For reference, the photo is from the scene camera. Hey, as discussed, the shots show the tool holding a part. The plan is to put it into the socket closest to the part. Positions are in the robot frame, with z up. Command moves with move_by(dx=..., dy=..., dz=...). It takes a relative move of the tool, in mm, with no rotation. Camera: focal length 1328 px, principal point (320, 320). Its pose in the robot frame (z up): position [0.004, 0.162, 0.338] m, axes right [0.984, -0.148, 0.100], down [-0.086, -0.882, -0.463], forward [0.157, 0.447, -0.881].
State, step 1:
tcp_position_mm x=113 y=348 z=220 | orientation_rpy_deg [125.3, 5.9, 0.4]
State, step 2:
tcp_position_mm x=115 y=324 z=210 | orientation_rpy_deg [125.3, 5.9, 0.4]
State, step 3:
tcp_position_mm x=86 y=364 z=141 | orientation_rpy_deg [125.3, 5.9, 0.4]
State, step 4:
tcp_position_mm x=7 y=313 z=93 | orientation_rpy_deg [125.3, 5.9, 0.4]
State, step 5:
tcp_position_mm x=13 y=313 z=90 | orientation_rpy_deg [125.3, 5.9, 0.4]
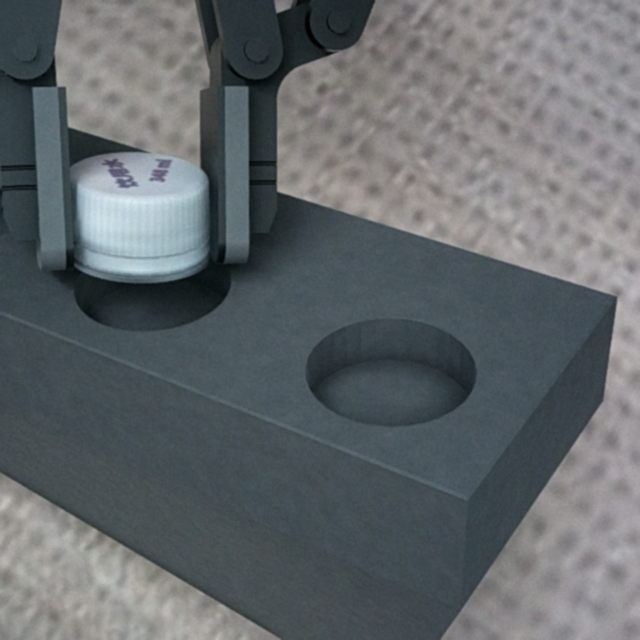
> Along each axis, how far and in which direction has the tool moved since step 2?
x=-102 y=-11 z=-120
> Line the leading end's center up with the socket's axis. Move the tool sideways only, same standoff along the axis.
move_by(dx=2, dy=-1, dz=1)
